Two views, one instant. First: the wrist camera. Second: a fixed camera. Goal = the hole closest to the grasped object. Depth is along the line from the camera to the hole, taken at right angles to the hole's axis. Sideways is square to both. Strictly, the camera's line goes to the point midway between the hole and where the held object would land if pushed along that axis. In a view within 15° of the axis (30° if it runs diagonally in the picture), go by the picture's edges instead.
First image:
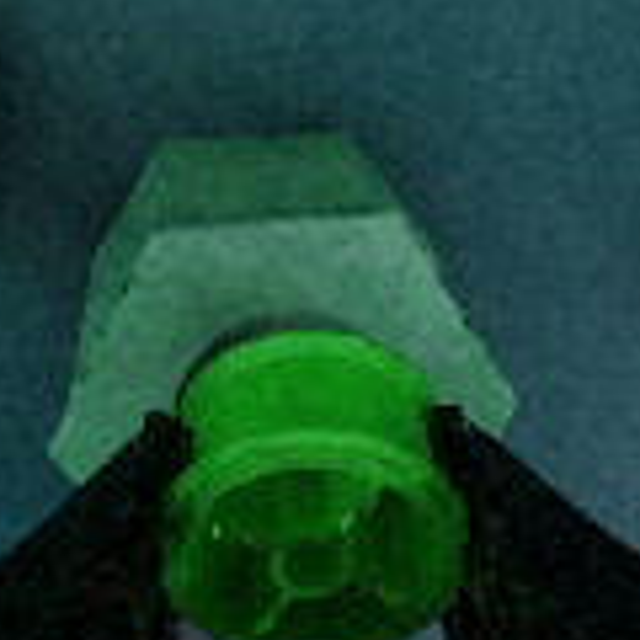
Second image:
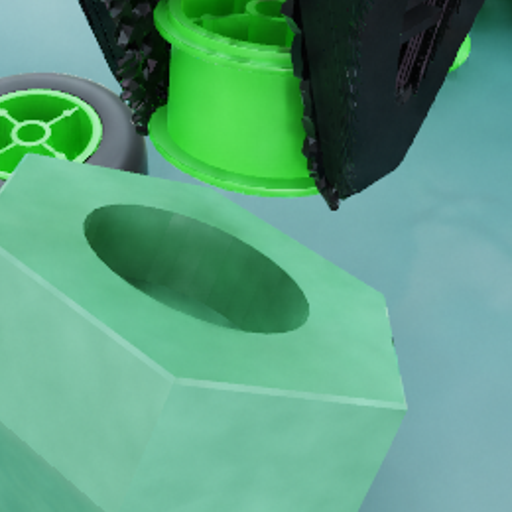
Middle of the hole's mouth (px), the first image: [290, 426]
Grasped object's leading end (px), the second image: [264, 144]
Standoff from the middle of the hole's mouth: 19.9 mm
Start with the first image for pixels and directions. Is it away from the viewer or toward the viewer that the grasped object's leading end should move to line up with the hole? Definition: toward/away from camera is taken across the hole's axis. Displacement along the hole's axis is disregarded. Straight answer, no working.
Away
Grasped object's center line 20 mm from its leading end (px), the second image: [276, 19]
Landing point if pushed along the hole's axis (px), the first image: [290, 394]
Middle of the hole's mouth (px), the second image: [196, 264]
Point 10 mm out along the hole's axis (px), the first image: [299, 448]
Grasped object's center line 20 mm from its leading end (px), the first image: [311, 556]
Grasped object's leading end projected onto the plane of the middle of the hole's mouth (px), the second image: [215, 260]
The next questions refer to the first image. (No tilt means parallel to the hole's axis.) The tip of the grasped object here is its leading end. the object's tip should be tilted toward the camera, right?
no
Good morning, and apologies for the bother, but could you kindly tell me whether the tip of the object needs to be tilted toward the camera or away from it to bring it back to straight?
Away
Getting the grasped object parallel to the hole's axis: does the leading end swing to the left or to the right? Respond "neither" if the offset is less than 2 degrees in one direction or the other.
Left
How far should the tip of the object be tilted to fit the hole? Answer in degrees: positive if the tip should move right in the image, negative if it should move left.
-13°
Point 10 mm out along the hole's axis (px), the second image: [220, 205]
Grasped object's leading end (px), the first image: [309, 438]
